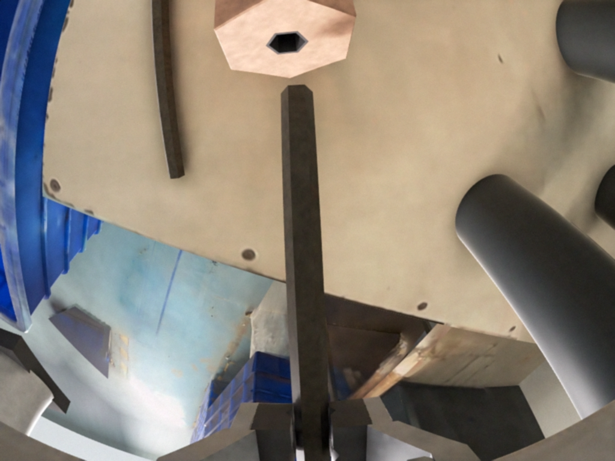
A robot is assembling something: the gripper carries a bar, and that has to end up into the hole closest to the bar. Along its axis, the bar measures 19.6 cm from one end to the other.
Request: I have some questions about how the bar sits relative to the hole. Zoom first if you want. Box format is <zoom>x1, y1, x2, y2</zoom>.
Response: <zoom>230, 0, 450, 220</zoom>
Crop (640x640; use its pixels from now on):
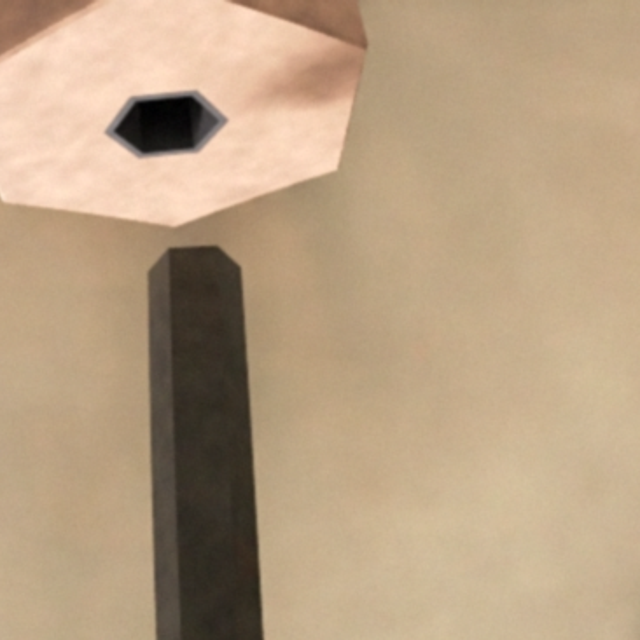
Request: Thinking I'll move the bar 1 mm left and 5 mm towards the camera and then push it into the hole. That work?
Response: Not yet. Swing the bar's back end 3.3° right and 6.9° away from the camera, pivoting on its leading end. Then make that move, and guide it straight in.
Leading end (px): [194, 269]
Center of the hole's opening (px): [166, 125]
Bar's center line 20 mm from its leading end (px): [201, 432]
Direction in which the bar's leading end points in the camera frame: [-0.05, -0.99, 0.14]
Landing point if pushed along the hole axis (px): [180, 147]
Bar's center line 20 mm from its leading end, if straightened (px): [213, 439]
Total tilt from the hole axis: 7.6°
